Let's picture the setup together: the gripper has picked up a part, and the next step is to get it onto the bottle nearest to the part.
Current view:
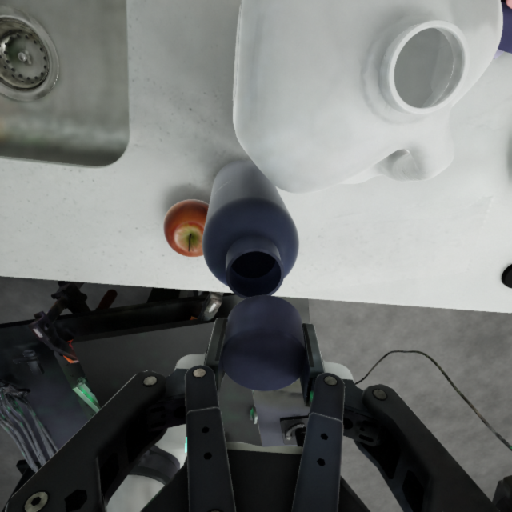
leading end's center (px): (264, 325)
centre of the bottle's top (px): (255, 275)
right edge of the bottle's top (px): (284, 270)
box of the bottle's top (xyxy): [225, 248, 284, 300]
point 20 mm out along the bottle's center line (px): (257, 292)
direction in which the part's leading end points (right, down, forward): [0.04, -0.47, 0.88]
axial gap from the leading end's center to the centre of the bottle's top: 29.7 mm
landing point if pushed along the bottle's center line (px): (260, 297)
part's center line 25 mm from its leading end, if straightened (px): (269, 356)
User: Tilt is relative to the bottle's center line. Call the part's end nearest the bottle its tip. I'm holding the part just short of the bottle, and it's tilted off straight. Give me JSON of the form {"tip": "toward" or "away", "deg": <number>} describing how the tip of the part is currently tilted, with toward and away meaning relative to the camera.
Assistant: {"tip": "toward", "deg": 2}
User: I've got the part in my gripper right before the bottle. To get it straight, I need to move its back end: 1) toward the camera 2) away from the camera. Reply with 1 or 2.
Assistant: 1
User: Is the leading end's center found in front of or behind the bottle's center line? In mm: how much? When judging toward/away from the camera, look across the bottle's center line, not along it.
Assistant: behind, 16.3 mm
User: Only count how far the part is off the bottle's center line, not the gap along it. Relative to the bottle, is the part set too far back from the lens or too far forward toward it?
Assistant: Too far back from the lens, 16.3 mm.
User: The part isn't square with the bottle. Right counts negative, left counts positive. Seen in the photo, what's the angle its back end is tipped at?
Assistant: 7°
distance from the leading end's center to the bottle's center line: 16.4 mm
